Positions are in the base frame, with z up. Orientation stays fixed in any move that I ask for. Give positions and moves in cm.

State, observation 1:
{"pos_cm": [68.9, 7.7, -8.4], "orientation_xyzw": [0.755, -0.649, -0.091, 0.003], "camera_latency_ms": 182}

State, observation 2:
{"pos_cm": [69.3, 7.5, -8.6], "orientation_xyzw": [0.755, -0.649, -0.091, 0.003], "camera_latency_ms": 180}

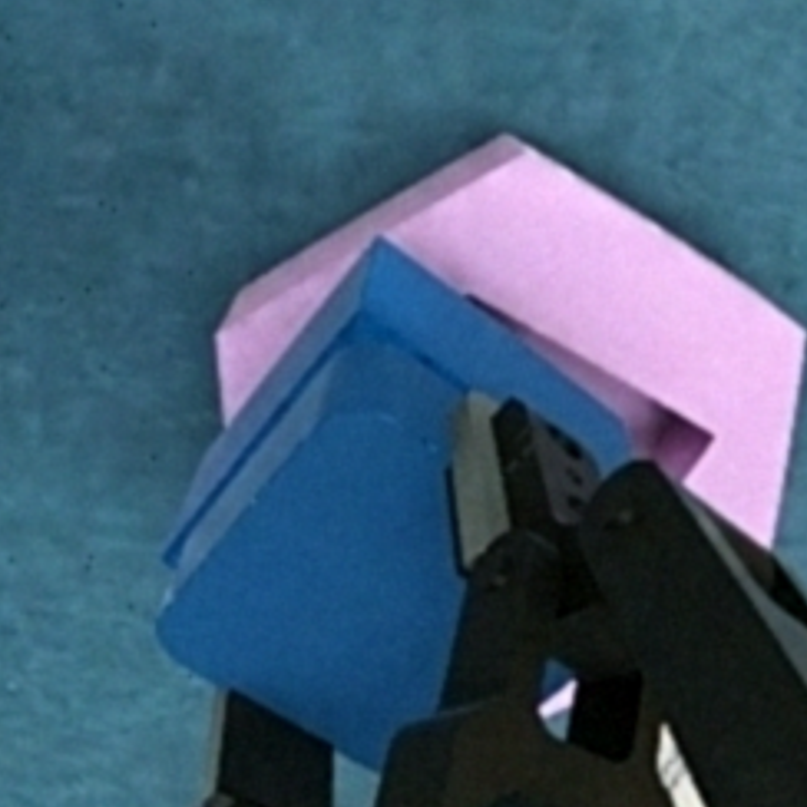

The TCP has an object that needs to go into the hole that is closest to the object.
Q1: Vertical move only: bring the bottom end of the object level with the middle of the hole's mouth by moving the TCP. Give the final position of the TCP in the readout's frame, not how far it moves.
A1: [69.3, 7.5, -10.2]

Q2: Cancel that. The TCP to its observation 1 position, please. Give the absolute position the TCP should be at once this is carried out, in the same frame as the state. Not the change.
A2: [68.9, 7.7, -8.4]

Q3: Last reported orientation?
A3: [0.755, -0.649, -0.091, 0.003]
